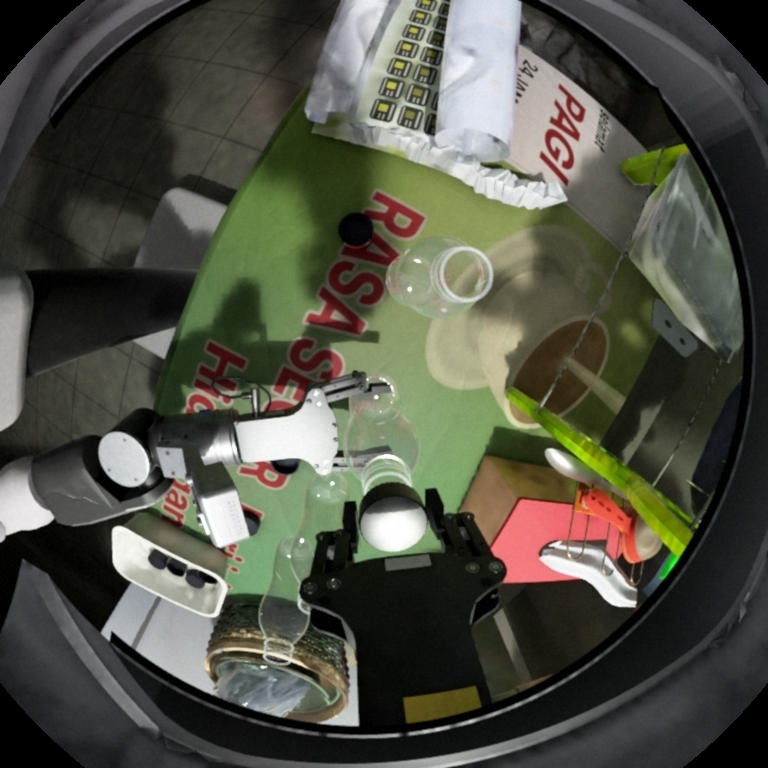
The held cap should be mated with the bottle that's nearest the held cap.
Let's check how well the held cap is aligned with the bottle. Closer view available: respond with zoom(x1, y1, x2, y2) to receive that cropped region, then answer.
zoom(330, 430, 450, 550)
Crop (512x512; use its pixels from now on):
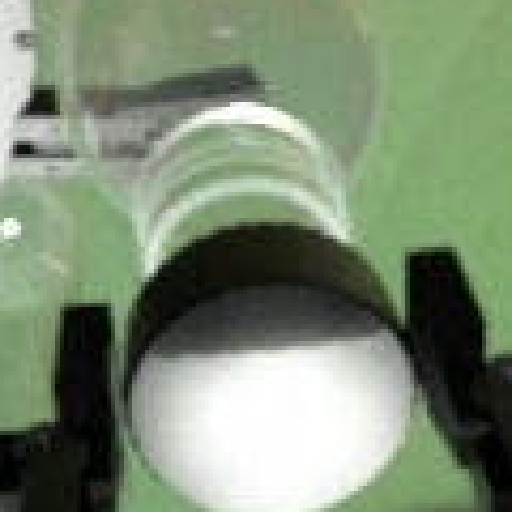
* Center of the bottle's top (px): [248, 269]
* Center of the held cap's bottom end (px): [262, 343]
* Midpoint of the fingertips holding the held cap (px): [261, 326]
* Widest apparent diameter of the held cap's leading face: 276 px
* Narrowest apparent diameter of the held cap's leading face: 232 px
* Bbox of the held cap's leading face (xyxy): [123, 220, 398, 455]
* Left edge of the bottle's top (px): [144, 284]
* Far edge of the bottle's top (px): [261, 349]
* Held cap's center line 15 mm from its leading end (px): [271, 396]
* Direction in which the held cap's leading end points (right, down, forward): [-0.06, -0.14, 0.99]
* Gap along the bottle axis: 21.4 mm
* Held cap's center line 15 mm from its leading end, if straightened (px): [272, 409]
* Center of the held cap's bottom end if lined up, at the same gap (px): [261, 352]
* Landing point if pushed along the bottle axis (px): [249, 261]
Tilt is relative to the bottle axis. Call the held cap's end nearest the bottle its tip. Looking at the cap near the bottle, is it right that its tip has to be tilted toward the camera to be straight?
Yes
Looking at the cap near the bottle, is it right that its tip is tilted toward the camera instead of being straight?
No
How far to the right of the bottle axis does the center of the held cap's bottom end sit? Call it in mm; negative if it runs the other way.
0.3
